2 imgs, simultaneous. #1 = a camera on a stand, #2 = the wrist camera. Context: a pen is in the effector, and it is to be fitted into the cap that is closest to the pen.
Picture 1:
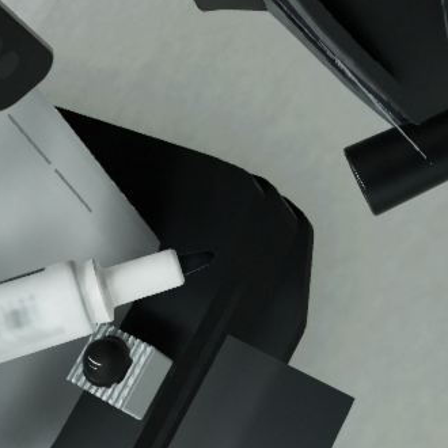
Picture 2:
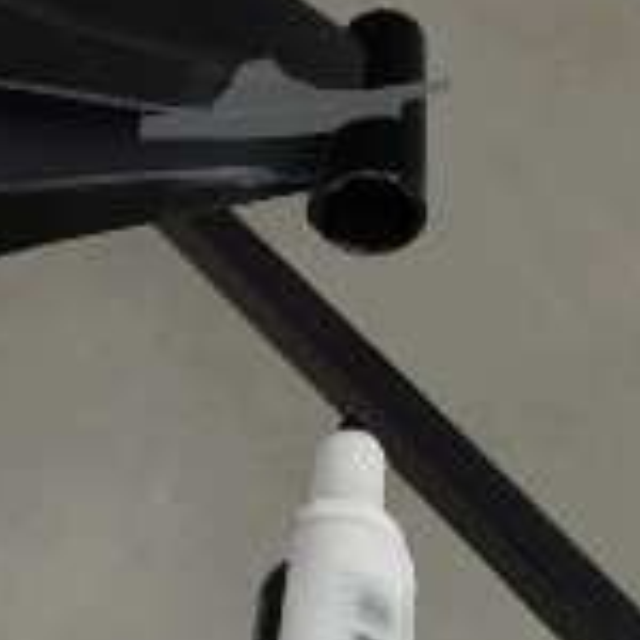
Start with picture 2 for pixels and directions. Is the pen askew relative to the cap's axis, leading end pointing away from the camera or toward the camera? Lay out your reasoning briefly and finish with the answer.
If it were straight, the pen would be seen about 50° from end-on
It's seen about 35° from end-on
Its back end leans 50 - 35 = 15° toward the camera, so its leading end points away from the camera
Answer: Away

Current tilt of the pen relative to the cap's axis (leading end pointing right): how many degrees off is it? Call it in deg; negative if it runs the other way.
1

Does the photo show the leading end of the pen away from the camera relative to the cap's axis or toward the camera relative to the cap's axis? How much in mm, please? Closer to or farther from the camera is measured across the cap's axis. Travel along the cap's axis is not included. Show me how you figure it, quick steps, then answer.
Picture 2: leading end at (354, 415), cap at (368, 215)
Picture 1: leading end at (214, 254), cap at (358, 182)
Let g be the gap along the axis, d the offset away from picture 2's camera, and s the offset to the right in picture 2
s ≈ 0.1 mm
In picture 2 it looks 22.2 mm out along the axis: 0.68 g + 0.74 d = 22.2
In picture 1 it looks 31.1 mm out along the axis: 1.0 g + 0.02 d - 0.01 s = 31.1
Solving: g = 31.1 mm, d = 1.4 mm
Answer: Away, 1.4 mm

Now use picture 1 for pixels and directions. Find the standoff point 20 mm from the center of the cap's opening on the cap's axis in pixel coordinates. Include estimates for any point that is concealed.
(263, 227)

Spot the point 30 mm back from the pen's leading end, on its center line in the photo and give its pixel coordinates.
(67, 300)

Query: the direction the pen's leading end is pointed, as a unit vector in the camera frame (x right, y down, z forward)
[0.95, -0.29, 0.07]

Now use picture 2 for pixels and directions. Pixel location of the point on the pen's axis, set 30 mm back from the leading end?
(336, 594)

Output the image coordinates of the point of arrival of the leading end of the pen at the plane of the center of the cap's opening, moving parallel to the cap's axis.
(368, 225)

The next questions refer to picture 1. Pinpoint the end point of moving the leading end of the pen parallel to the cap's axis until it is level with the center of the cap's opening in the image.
(360, 186)

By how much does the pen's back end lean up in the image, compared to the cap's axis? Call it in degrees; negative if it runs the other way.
8

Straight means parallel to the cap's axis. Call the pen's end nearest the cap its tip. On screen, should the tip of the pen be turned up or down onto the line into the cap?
up
